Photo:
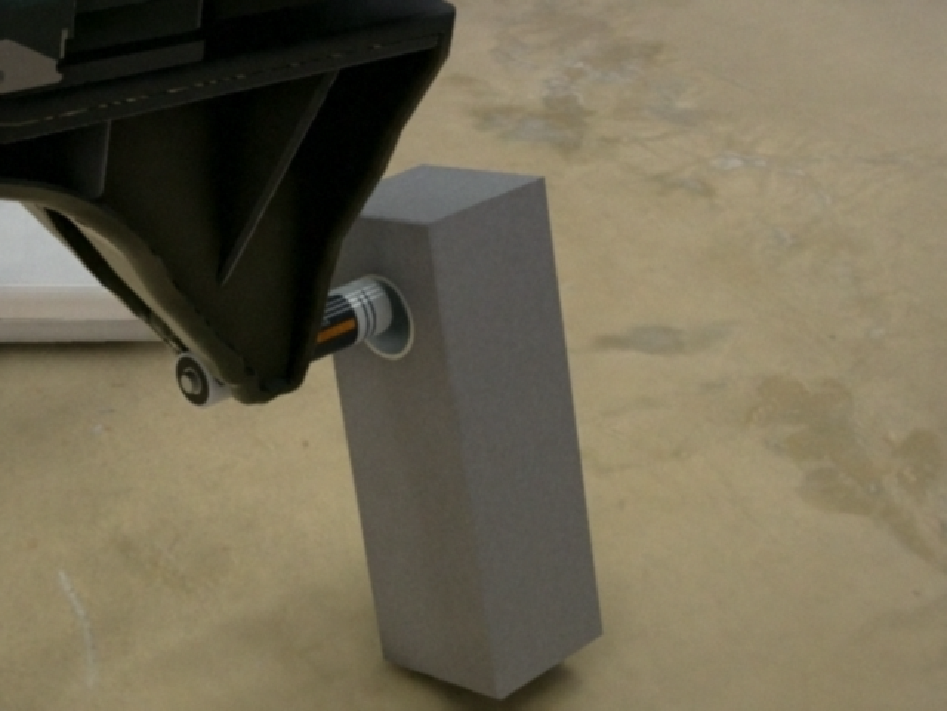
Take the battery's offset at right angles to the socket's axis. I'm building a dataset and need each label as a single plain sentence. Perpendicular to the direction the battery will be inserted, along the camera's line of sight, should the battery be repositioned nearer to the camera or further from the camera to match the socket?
It should be repositioned further from the camera.

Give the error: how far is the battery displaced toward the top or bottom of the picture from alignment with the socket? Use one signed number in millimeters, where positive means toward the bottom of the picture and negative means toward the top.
-2.7 mm

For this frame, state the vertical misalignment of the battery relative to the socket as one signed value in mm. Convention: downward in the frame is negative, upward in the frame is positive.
+2.7 mm
